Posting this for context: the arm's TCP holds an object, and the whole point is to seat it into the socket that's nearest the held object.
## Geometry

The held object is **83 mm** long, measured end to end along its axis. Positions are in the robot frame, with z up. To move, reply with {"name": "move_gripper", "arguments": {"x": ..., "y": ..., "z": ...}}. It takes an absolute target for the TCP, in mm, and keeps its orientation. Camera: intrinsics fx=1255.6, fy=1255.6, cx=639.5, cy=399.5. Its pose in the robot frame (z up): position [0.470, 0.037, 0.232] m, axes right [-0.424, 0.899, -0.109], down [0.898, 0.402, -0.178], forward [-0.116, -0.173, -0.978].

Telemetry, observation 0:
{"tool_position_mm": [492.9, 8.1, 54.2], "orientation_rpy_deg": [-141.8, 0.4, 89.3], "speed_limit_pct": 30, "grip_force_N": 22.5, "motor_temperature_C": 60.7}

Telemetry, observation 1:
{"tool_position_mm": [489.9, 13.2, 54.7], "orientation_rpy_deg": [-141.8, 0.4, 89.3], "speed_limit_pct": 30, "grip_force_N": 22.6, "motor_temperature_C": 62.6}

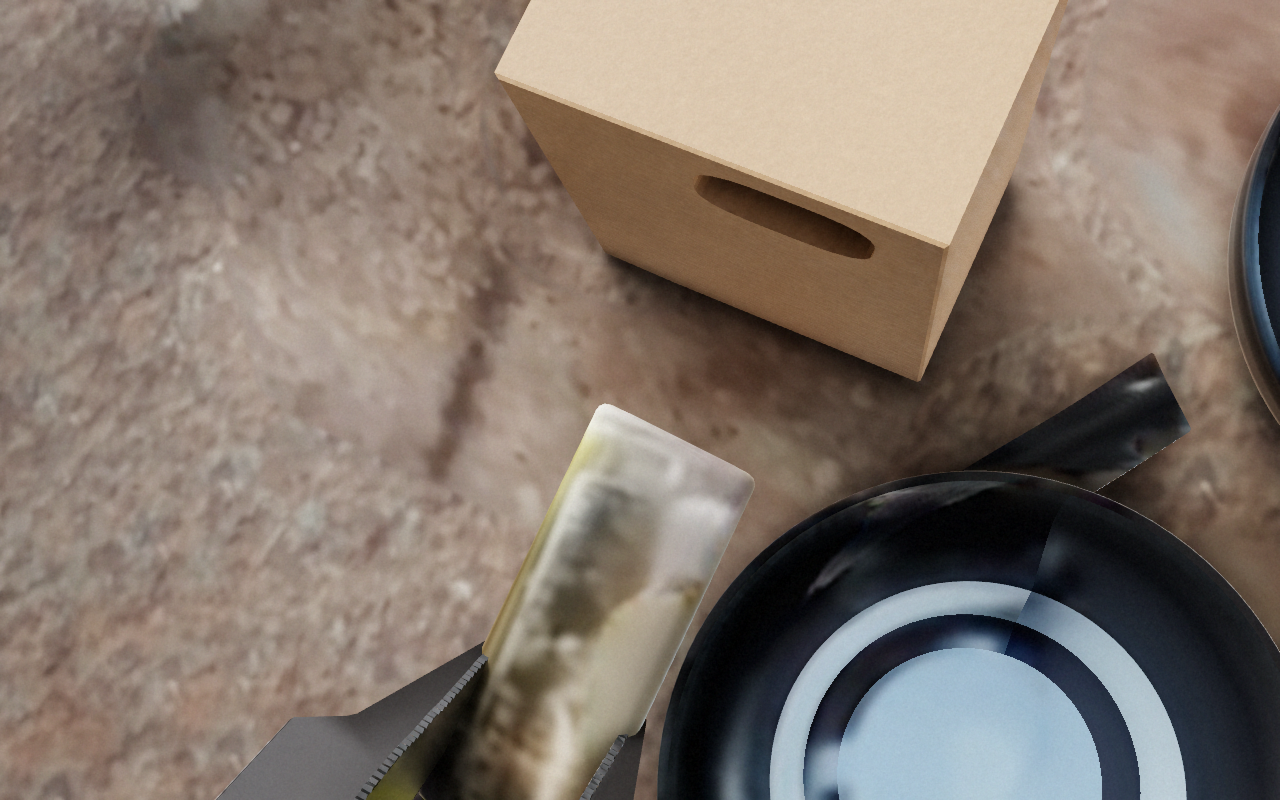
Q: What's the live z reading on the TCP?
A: 54.7
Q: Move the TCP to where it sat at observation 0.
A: {"name": "move_gripper", "arguments": {"x": 492.9, "y": 8.1, "z": 54.2}}
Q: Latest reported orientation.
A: [-141.8, 0.4, 89.3]
